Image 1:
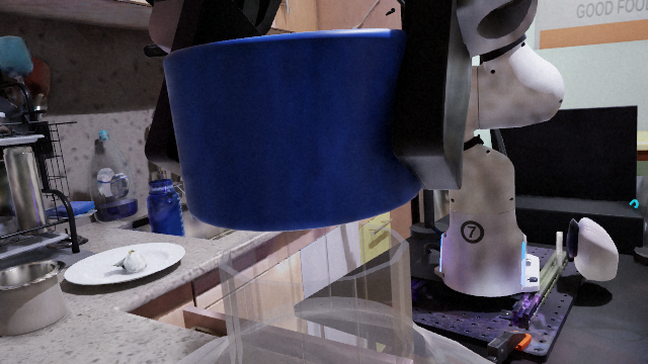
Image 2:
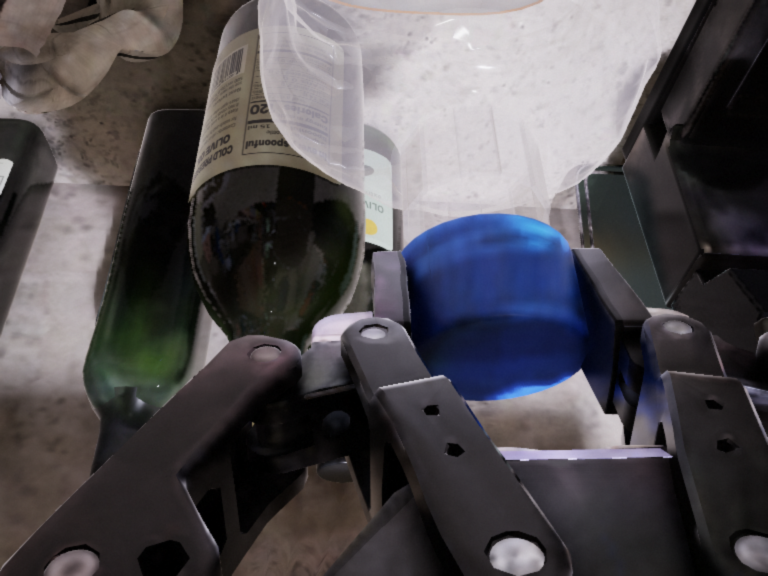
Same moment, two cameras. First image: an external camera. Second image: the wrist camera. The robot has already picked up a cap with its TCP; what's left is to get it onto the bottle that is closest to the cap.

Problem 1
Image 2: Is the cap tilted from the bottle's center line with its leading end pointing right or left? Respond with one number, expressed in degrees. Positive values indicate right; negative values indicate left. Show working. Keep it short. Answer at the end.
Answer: Leading end at (481, 265)
20 mm back along its center line: (490, 339)
If it were straight, that would be at (490, 336)
The difference has a component of 0.1 px right
At about 4.52 px/mm, that's 0.1 / 4.52 = 0.0 mm
Its rear end leans asin(0.0 / 20) = 0° that way
=> 0
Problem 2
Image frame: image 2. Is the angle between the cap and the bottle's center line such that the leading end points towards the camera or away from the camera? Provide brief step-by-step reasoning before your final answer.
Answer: If it were straight, the cap would be seen about 53° from end-on
It's seen about 56° from end-on
Its rear end leans 56 - 53 = 3° away from the camera, so its leading end points towards the camera
=> towards
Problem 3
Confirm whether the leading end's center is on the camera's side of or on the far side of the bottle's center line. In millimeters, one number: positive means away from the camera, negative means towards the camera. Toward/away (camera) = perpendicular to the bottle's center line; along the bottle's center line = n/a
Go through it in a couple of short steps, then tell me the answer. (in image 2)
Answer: Image 2: leading end at (481, 265), bottle at (475, 223)
Image 1: leading end at (306, 193), bottle at (313, 246)
Let g be the gap along the axis, d the offset away from image 2's camera, and s the offset to the right in image 2
s ≈ 0.2 mm
In image 2 it looks 10.1 mm out along the axis: 0.76 g + 0.65 d = 10.1
In image 1 it looks 9.8 mm out along the axis: 0.95 g - 0.31 d - 0.09 s = 9.8
Solving: g = 11.2 mm, d = 2.5 mm
=> 2.5
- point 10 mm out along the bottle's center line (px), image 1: (309, 196)
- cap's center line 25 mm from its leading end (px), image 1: (291, 53)
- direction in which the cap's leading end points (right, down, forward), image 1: [0.09, 0.97, 0.23]
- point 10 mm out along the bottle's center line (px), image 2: (479, 255)
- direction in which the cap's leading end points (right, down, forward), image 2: [-0.03, -0.84, 0.54]
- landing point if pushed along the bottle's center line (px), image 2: (477, 229)
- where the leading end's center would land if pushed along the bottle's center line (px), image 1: (311, 251)
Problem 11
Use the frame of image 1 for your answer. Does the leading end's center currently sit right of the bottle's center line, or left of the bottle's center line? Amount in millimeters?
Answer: left, 0.5 mm
